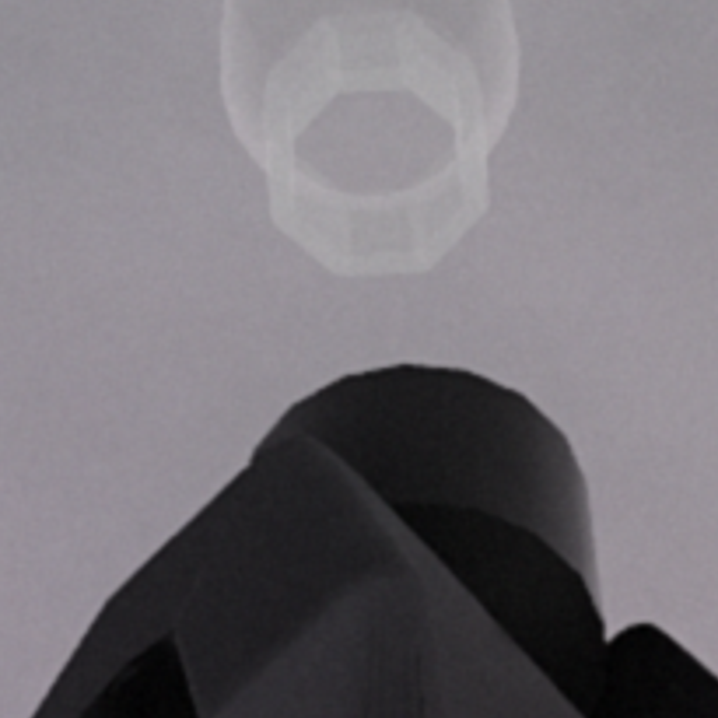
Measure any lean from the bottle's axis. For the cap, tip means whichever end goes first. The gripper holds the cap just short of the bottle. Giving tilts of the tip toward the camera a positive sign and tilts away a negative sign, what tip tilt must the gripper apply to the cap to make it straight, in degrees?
-6°
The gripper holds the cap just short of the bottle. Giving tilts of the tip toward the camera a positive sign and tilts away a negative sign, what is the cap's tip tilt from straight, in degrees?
+6°
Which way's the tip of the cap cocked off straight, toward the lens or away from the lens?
Toward
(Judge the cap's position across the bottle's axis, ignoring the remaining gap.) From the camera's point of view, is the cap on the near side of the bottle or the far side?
The far side.
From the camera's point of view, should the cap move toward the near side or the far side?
Toward the near side.
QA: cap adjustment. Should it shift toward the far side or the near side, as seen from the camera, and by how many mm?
Near side, 8.1 mm
